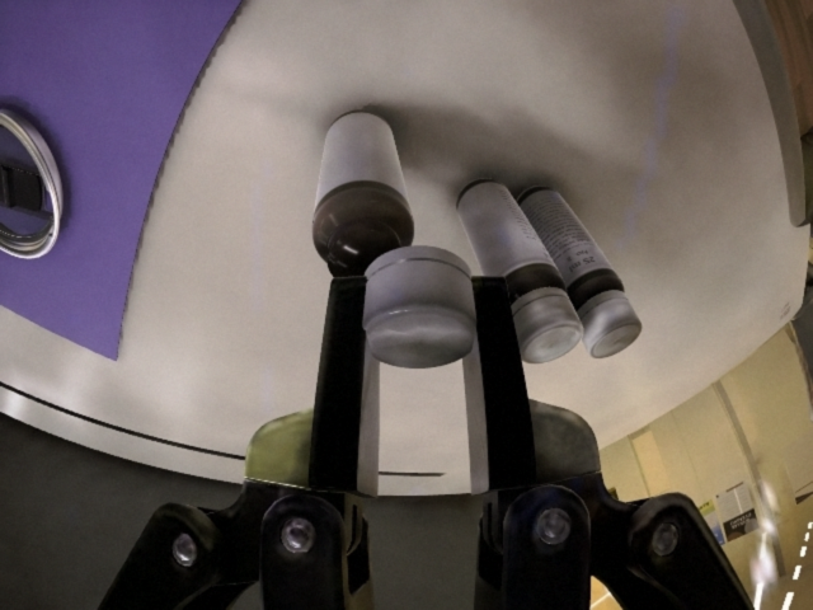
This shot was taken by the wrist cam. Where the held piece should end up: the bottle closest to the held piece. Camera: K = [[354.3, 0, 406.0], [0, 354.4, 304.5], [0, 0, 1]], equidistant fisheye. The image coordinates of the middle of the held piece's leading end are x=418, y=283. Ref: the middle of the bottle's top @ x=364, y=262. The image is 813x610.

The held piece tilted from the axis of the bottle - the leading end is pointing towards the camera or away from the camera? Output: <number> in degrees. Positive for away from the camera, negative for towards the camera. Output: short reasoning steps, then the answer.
If it were straight, the held piece would be seen about 47° from end-on
It's seen about 50° from end-on
Its rear end leans 50 - 47 = 3° away from the camera, so its leading end points towards the camera
Answer: -3
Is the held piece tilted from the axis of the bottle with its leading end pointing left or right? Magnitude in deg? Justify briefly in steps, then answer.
Leading end at x=418, y=283
10 mm back along its center line: x=419, y=326
If it were straight, that would be at x=426, y=324
The difference has a component of 6.6 px left
At about 5.62 px/mm, that's 6.6 / 5.62 = 1.2 mm
Its rear end leans asin(1.2 / 10) = 7° that way, so its leading end points right
Answer: Right, 7°
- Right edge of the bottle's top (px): x=402, y=257
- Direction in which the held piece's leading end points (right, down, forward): [-0.01, -0.80, 0.60]
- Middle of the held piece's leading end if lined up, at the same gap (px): x=366, y=292
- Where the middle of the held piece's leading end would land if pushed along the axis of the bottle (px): x=412, y=255
